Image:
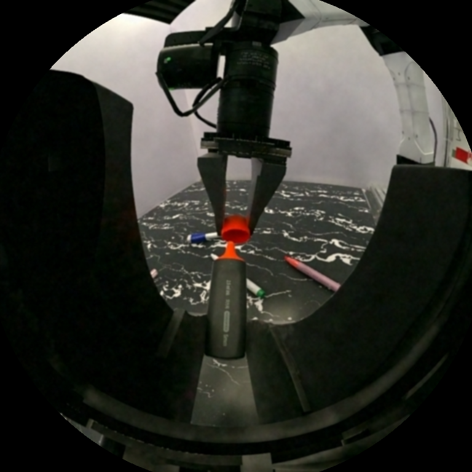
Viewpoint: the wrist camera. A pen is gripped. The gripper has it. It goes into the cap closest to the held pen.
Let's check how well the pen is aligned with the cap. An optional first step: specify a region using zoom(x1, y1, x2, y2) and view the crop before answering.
zoom(190, 200, 290, 300)
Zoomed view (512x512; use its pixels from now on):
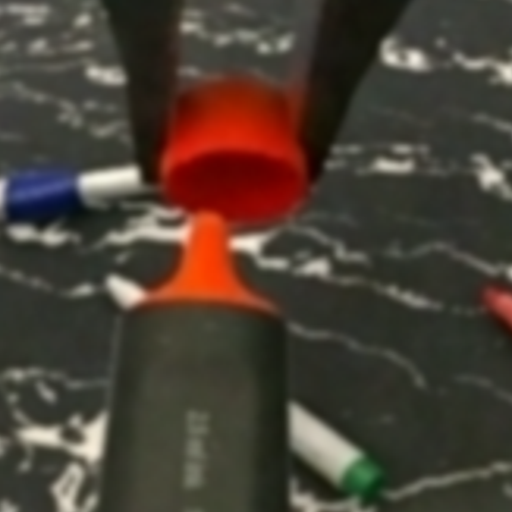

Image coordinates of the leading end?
[210, 212]

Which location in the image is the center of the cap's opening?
[234, 187]

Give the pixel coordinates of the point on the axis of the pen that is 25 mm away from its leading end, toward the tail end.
[203, 320]

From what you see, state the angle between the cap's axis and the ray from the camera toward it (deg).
32

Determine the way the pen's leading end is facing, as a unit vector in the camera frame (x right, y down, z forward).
[0.02, -0.67, 0.74]

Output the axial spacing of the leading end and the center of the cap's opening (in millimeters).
6.0

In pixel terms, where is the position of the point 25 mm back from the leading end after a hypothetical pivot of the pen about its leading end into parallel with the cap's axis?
[207, 301]

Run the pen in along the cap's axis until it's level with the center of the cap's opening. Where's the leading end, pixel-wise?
[210, 194]

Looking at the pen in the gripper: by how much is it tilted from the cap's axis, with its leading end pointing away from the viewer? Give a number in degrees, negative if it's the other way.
-10

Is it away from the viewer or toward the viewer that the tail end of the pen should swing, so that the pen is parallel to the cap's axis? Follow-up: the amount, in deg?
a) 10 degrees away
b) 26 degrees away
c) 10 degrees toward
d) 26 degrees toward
c

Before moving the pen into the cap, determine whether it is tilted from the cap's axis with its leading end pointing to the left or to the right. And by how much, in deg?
2 degrees right

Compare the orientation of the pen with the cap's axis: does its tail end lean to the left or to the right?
left

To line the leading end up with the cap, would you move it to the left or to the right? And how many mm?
4.3 mm right
